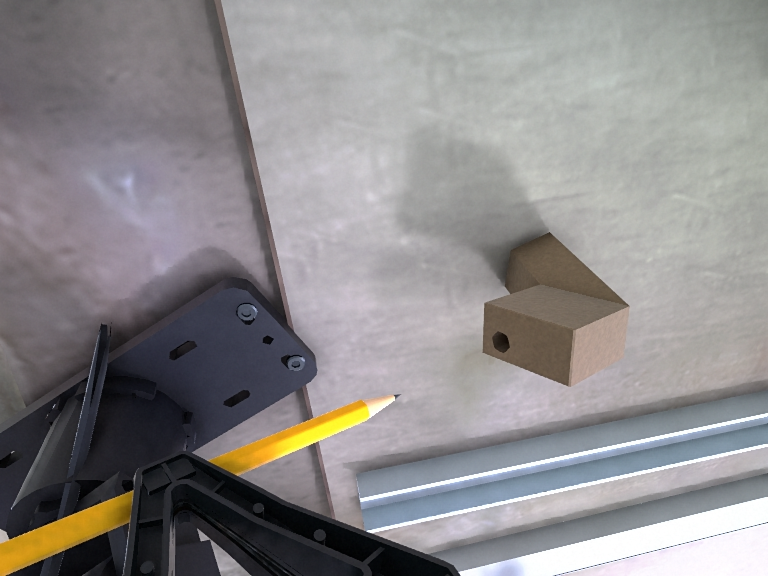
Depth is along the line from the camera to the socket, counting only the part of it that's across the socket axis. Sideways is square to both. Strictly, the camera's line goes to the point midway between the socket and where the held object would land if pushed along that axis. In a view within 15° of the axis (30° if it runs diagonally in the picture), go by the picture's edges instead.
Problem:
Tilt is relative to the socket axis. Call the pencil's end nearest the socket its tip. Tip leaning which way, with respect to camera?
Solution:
Toward the camera.
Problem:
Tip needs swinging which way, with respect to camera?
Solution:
Away from the camera.
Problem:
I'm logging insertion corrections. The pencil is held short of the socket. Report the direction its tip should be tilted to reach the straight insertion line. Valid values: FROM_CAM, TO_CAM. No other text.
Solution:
FROM_CAM
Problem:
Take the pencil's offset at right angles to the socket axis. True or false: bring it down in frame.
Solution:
False
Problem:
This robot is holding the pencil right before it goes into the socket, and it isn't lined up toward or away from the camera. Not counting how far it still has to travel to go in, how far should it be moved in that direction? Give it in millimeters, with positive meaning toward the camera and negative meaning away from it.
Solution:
+4.5 mm
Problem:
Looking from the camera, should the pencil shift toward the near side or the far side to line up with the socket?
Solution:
Near side
